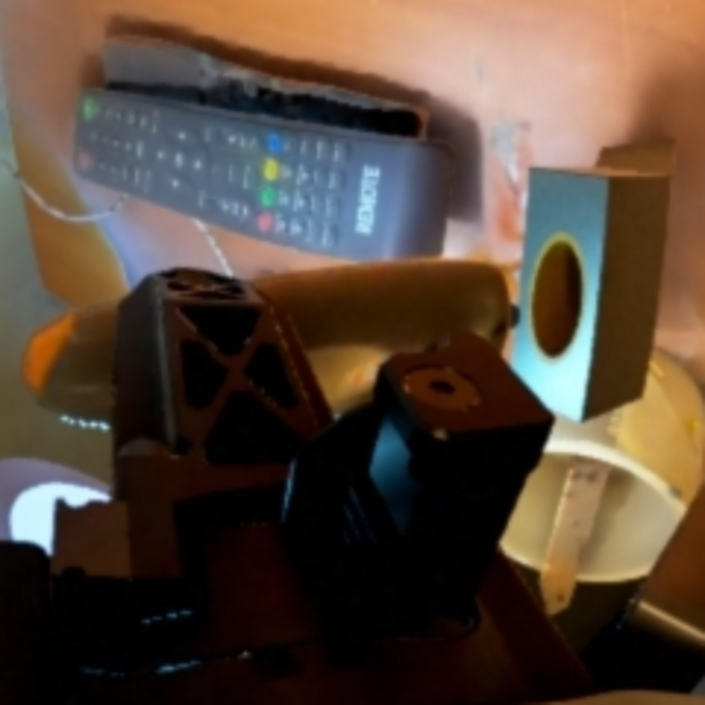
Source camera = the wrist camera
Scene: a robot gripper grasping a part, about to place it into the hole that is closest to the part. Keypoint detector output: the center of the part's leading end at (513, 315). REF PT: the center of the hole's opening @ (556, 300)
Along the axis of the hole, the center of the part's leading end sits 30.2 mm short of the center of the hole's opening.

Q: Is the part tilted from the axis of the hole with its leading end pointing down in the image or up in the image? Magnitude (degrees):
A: 0°
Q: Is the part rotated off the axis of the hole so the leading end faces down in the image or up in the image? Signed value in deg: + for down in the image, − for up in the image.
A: 0
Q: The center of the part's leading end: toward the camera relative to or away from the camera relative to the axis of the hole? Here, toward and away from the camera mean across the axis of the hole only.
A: toward
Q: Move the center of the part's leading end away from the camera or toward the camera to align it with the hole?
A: away
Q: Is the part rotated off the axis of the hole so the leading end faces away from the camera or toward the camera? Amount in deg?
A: 0°
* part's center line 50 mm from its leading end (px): (356, 340)
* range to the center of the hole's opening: 21.5 cm
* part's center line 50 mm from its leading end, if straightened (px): (357, 341)
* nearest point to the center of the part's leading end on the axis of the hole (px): (486, 313)
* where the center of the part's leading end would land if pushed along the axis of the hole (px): (582, 301)
